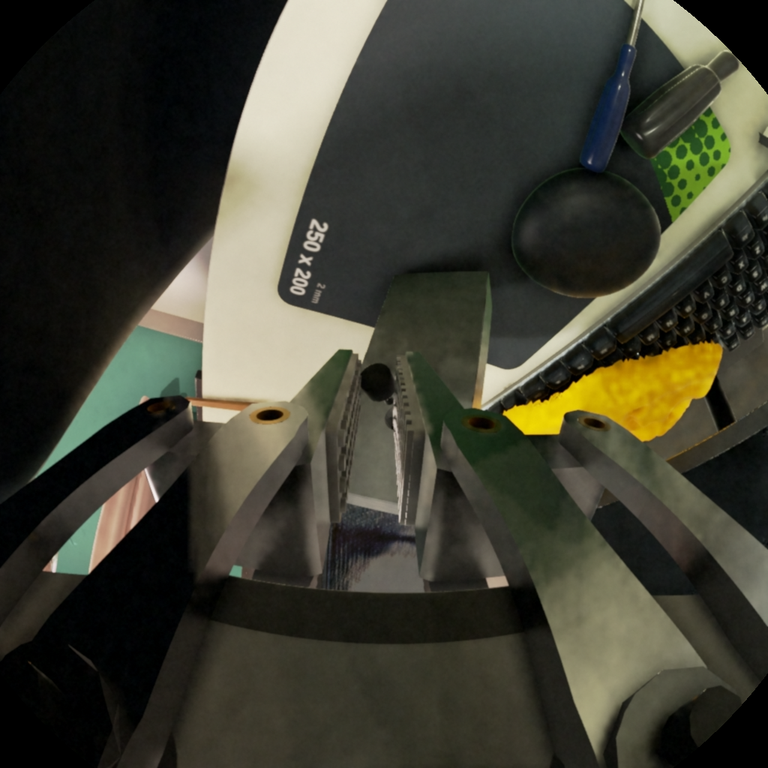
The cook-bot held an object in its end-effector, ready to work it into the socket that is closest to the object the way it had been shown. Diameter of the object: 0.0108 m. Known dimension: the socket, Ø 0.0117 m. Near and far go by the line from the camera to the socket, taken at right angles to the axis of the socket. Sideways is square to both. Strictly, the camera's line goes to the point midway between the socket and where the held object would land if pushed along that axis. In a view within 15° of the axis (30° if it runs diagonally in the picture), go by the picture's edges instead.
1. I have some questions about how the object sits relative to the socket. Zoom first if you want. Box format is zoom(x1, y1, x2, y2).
zoom(320, 340, 460, 480)
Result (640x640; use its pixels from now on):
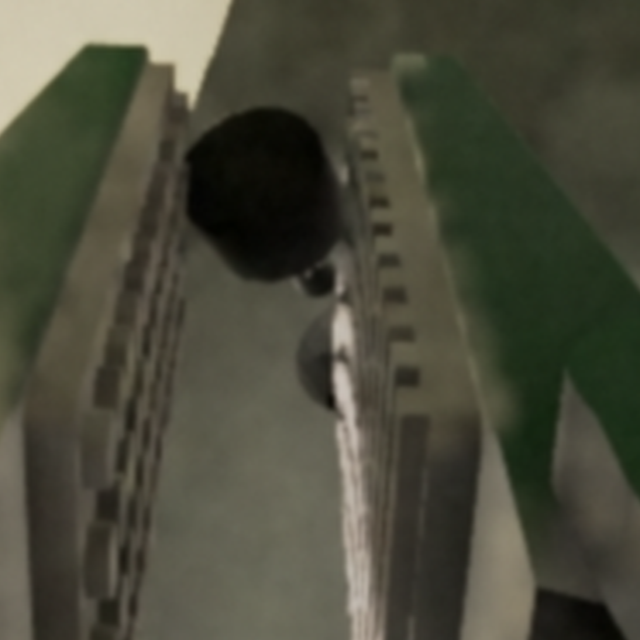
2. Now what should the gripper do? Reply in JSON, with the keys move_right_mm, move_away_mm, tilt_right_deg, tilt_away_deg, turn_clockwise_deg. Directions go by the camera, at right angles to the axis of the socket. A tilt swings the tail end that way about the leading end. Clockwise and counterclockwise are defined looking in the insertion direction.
{"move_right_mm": -0.2, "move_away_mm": 4.8, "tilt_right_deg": 1, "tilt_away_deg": -1, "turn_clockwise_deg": 0}
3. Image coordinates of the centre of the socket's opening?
(359, 353)
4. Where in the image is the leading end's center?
(319, 282)
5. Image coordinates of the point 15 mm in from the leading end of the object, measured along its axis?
(252, 174)
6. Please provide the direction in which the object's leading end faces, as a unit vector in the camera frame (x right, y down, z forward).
[0.32, 0.54, 0.78]
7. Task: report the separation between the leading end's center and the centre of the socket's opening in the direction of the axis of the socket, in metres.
0.0198 m
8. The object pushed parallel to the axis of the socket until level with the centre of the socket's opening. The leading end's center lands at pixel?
(385, 392)
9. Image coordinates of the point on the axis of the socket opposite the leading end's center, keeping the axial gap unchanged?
(291, 240)
